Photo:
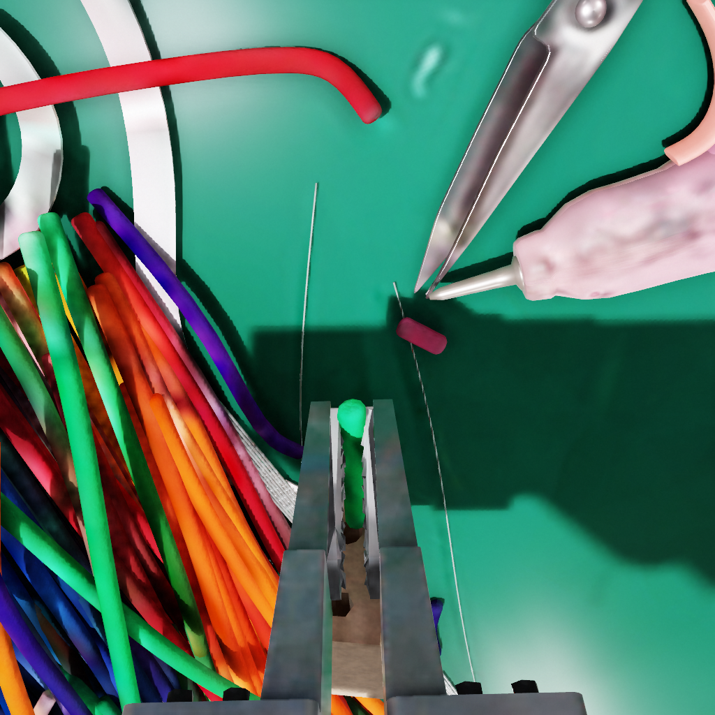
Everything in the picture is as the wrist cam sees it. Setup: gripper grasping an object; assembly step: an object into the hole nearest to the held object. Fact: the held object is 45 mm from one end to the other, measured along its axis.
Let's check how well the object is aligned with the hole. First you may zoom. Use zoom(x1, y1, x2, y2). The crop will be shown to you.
zoom(290, 430, 440, 580)
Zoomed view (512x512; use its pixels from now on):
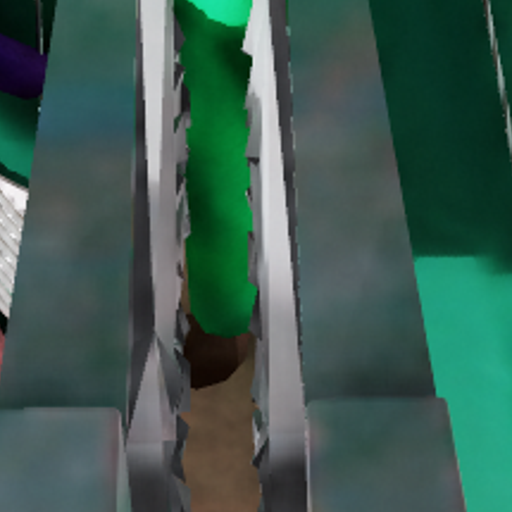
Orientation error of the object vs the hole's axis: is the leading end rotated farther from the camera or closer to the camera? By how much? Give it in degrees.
0°
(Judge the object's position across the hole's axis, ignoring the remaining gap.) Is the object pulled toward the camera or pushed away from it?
pushed
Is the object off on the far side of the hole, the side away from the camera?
Yes
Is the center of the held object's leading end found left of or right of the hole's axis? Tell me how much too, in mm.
3 mm right
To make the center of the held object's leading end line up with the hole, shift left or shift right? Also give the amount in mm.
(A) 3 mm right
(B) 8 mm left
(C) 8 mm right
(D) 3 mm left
D
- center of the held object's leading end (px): (232, 311)
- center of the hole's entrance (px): (202, 347)
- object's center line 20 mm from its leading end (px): (223, 155)
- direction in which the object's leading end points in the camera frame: [0.03, 0.73, 0.68]
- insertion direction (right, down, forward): [0.05, 0.74, 0.68]
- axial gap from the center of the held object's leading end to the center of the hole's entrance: 1 mm
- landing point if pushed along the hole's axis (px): (232, 319)
